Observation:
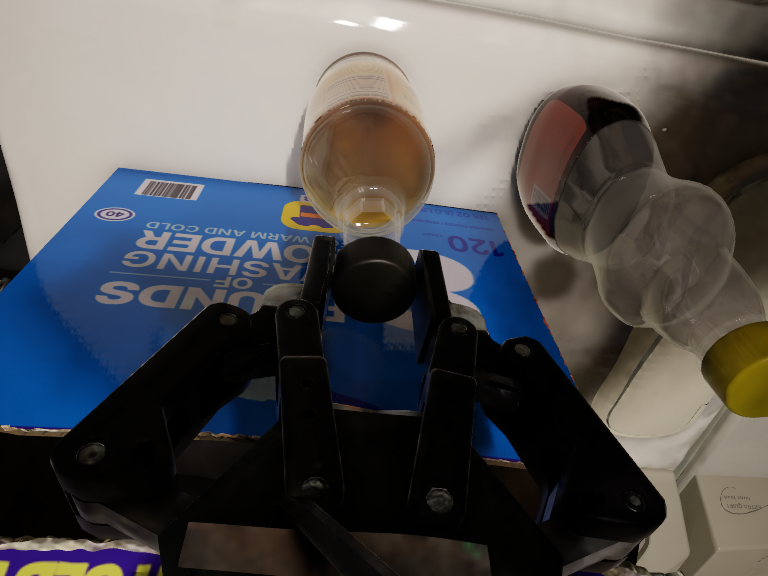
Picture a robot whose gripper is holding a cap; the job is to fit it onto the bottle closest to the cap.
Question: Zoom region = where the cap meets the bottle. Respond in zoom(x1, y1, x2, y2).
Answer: zoom(250, 180, 430, 360)
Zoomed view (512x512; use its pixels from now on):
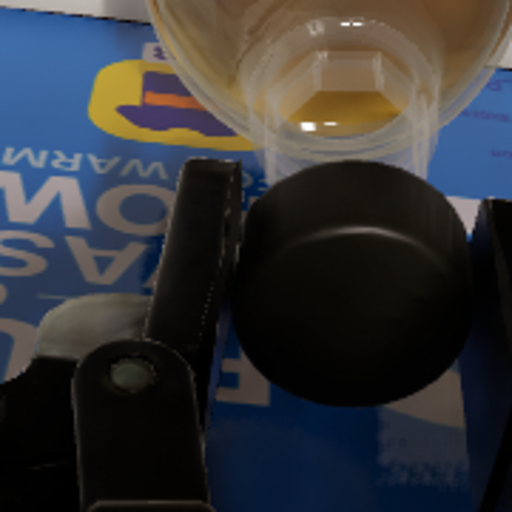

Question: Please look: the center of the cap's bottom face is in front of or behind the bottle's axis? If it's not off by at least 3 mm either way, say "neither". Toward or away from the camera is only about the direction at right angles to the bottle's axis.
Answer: neither

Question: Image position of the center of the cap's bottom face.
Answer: (352, 258)

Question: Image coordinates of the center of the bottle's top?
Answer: (347, 156)

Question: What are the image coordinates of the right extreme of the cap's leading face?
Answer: (470, 253)

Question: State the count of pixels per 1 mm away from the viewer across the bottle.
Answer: 6.2

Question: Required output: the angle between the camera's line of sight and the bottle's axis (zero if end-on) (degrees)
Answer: 29.2°

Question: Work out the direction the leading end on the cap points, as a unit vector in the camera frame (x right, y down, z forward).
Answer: [-0.03, -0.61, 0.79]

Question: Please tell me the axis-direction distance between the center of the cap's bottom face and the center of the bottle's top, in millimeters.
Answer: 26.4 mm

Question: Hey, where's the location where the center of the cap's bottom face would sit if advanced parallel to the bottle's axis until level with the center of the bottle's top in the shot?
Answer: (346, 156)

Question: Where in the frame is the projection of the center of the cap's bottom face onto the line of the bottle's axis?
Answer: (353, 258)
